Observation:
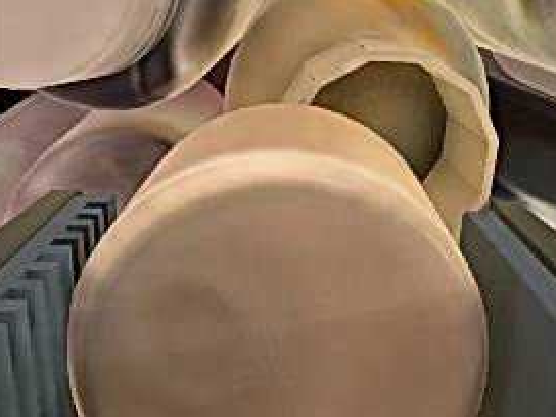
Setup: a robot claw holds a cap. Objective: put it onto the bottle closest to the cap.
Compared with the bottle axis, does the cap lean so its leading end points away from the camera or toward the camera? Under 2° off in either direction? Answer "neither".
neither
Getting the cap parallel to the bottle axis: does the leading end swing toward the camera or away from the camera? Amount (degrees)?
Toward, 1°
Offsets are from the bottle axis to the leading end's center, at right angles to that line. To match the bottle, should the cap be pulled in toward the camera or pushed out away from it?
Pulled in
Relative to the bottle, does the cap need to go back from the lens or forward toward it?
Forward toward the lens, 2.0 mm.
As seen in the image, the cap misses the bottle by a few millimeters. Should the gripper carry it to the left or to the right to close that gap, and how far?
To the right, 17.8 mm
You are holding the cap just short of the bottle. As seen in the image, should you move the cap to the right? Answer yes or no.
Yes
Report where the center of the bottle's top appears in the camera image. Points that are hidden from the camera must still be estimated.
[387, 165]
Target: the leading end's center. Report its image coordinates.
[283, 258]
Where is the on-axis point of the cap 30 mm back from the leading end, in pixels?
[282, 365]
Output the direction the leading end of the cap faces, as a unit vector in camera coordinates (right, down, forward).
[0.00, -0.37, 0.93]
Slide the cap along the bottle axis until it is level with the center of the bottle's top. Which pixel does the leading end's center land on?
[281, 212]
